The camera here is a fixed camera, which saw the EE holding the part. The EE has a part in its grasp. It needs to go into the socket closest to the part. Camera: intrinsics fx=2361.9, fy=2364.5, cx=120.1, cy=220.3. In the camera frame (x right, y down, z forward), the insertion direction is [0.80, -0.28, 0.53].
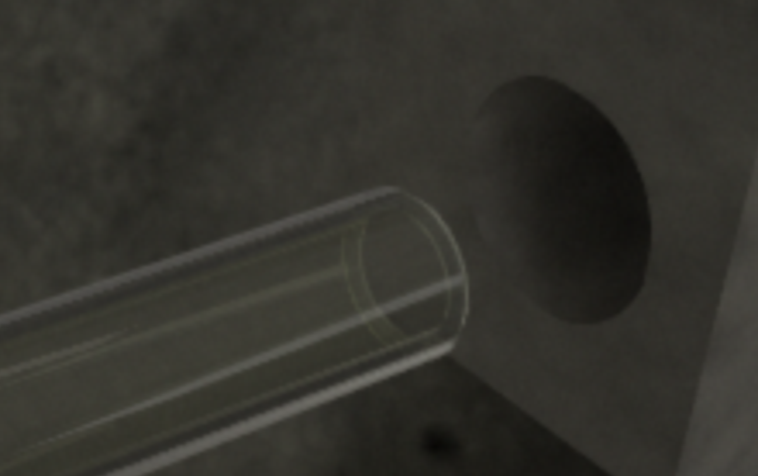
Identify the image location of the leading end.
(410, 271)

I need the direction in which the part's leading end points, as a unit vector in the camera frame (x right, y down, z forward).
[0.80, -0.26, 0.54]

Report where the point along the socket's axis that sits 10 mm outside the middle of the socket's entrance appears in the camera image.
(436, 247)

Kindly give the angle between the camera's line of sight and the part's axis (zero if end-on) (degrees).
51

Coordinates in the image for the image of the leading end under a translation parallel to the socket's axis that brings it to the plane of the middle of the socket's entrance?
(576, 206)

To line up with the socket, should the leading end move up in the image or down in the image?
Up

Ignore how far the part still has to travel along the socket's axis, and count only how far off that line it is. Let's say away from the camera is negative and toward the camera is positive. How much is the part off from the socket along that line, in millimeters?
+1.6 mm

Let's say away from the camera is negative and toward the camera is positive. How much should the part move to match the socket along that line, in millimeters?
-1.6 mm
